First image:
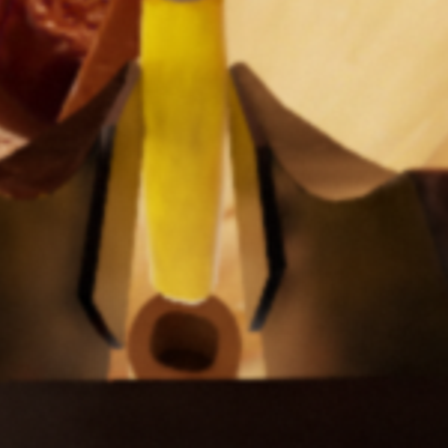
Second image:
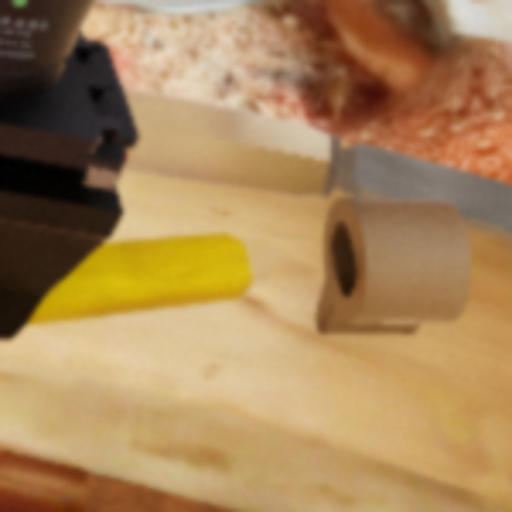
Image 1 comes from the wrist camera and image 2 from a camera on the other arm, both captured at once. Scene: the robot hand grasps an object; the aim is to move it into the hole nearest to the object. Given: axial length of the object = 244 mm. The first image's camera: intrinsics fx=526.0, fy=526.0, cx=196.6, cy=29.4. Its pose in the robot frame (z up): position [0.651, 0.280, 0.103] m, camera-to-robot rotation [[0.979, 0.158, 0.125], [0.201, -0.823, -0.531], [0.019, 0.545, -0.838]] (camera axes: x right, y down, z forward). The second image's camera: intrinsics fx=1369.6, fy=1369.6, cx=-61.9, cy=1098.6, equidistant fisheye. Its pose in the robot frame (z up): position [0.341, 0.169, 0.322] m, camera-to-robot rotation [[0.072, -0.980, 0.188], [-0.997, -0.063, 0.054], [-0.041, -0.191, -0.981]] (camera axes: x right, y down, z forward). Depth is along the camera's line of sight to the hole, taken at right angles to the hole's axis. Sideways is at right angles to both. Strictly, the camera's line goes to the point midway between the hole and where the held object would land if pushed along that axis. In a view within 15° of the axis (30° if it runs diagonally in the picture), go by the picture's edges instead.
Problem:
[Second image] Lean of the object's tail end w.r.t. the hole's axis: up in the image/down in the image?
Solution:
Down
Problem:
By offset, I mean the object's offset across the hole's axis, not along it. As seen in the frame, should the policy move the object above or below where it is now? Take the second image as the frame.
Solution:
Above
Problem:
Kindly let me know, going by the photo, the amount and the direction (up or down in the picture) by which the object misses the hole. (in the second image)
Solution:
Down, 1.8 mm
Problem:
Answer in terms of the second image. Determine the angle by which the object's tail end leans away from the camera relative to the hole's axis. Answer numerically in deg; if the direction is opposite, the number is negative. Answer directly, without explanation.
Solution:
3.1
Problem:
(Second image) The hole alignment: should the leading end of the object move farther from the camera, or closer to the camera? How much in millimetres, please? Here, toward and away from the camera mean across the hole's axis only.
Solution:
Closer, 1.6 mm
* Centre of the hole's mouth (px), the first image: [184, 340]
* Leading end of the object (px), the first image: [184, 285]
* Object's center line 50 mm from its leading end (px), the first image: [184, 179]
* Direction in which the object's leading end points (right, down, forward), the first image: [-0.01, 0.88, 0.48]
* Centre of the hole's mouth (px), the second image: [343, 259]
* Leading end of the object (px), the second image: [248, 265]
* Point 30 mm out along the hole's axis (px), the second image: [256, 259]
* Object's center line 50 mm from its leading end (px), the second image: [97, 280]
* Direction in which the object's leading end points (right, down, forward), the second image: [0.99, -0.14, -0.10]
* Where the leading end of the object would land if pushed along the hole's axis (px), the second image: [342, 264]
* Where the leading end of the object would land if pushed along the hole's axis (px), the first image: [184, 333]
